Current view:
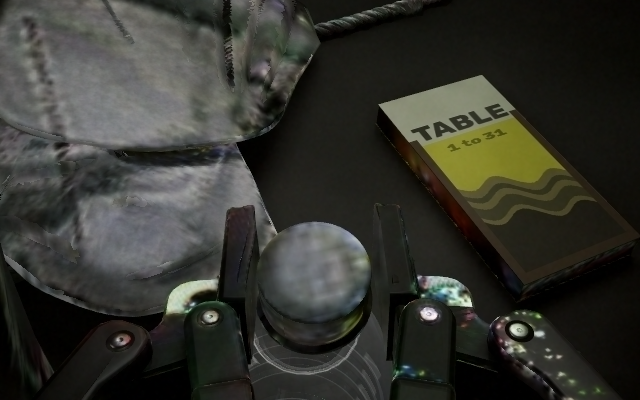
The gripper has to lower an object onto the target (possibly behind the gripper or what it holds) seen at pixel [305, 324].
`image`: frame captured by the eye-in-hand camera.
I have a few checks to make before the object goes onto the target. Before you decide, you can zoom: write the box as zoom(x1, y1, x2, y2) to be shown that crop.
zoom(210, 180, 430, 400)
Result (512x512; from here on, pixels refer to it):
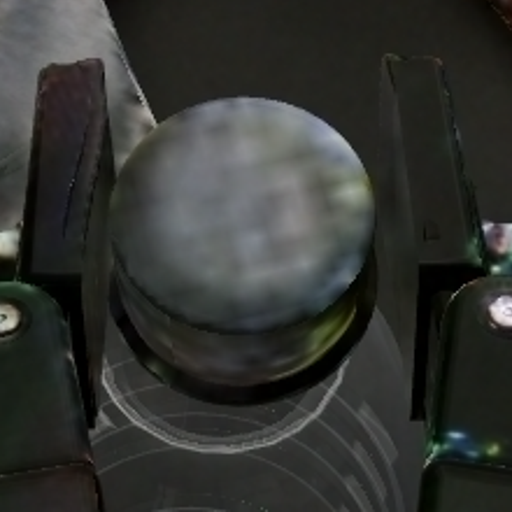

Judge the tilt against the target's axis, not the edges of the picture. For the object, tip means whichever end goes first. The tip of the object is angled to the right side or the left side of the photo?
It is angled to the right side.

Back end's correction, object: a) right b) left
a

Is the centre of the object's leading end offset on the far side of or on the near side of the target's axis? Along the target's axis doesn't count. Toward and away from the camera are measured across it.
Near side

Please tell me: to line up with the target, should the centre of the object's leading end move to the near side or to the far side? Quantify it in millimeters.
3 mm to the far side

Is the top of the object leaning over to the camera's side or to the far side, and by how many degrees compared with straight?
To the camera's side, 9.6 degrees.

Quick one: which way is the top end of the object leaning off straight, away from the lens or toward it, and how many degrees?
Toward the lens, 9.6°

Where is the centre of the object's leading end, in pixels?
(242,279)

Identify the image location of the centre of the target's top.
(221,336)

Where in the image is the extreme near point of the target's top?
(210,467)

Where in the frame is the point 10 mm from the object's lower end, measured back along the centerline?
(241,241)

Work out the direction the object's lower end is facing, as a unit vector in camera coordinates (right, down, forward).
[0.00, 0.54, 0.84]

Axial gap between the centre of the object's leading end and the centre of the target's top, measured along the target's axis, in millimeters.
18 mm

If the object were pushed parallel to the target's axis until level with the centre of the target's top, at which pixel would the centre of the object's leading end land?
(234,360)

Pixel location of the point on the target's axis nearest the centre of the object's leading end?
(227,254)
